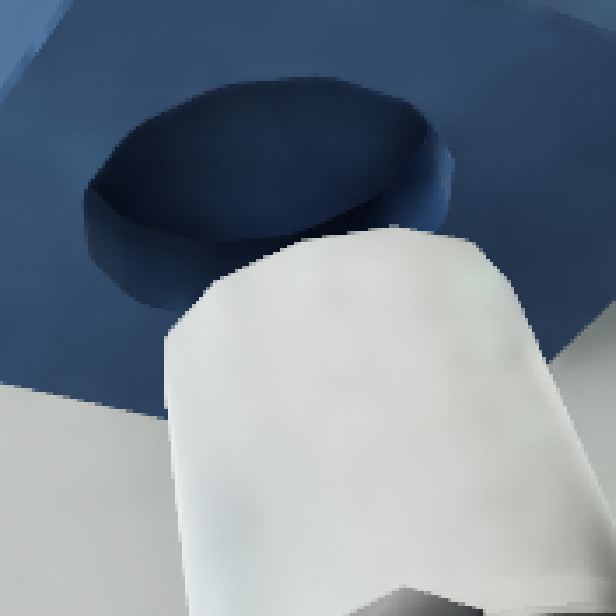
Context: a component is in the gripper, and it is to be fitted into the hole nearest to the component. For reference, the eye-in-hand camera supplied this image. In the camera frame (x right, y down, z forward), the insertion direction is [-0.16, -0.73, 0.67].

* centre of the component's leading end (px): (335, 327)
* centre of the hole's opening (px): (269, 206)
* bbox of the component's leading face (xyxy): [163, 221, 507, 422]
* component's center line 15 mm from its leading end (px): (369, 453)
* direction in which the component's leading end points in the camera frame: [-0.23, -0.77, 0.59]
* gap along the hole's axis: 13 mm
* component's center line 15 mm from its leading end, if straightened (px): (359, 448)
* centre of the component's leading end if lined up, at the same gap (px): (287, 301)
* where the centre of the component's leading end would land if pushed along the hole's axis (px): (316, 233)
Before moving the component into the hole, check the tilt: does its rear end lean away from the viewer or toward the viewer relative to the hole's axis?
away
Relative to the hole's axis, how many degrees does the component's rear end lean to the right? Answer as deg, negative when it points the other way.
3
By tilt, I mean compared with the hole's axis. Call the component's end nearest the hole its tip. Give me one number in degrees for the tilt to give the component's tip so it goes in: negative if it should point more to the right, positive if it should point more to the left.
-3°
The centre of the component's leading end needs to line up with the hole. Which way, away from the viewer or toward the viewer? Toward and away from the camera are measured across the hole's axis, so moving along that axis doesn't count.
toward
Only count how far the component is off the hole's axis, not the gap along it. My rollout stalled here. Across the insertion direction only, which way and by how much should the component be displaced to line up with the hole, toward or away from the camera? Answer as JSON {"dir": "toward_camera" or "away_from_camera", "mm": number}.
{"dir": "toward_camera", "mm": 6}
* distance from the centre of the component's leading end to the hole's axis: 7 mm
